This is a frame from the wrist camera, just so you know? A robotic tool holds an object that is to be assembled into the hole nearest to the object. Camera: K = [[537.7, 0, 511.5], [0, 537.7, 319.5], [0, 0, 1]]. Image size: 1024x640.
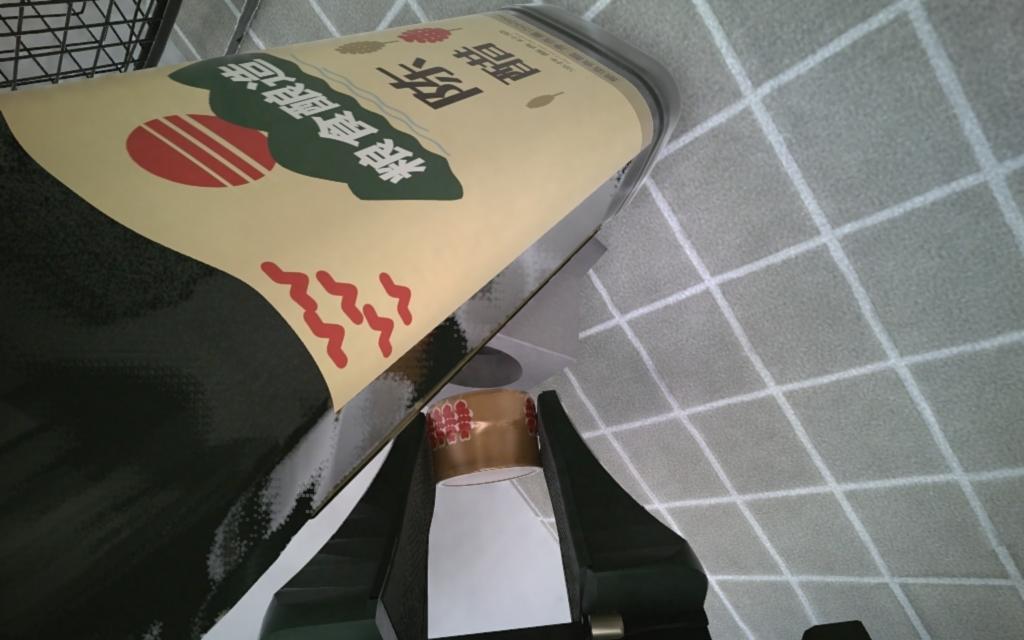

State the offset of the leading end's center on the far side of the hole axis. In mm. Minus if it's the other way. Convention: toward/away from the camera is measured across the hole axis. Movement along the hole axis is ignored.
-5.3

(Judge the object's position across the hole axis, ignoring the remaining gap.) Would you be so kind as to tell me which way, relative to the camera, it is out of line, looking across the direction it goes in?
Toward the camera

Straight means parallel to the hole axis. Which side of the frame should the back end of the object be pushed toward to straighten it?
Left

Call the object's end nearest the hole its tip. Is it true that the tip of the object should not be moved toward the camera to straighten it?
Yes

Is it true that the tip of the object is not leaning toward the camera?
No

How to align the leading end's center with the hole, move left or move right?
Left
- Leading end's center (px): [480, 404]
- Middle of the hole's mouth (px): [469, 367]
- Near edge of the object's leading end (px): [484, 388]
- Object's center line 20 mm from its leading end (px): [488, 469]
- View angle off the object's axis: 75.6°
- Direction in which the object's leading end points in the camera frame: [-0.15, -0.91, 0.39]
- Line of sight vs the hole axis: 65.7°

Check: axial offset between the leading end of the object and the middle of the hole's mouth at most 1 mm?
No
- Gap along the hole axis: 14.5 mm
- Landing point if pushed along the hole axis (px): [485, 362]
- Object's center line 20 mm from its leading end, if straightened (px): [471, 468]
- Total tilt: 15.6°
